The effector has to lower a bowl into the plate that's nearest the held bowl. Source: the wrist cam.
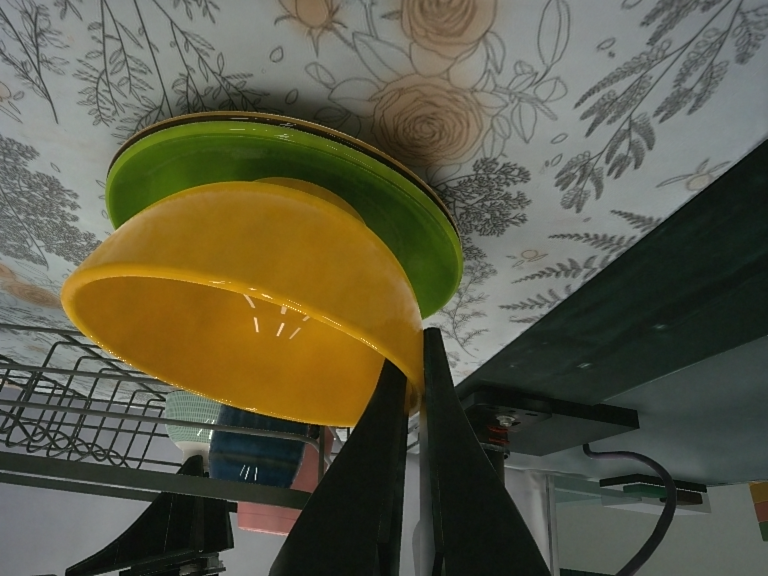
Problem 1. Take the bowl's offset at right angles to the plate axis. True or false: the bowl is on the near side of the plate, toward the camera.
True

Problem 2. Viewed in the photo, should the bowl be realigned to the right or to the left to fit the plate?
Left

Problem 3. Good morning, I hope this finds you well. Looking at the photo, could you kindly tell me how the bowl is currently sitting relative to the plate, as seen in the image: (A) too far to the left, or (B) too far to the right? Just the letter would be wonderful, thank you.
B

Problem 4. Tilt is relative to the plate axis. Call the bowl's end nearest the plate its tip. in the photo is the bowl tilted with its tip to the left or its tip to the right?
right

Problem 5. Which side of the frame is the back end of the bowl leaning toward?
Left
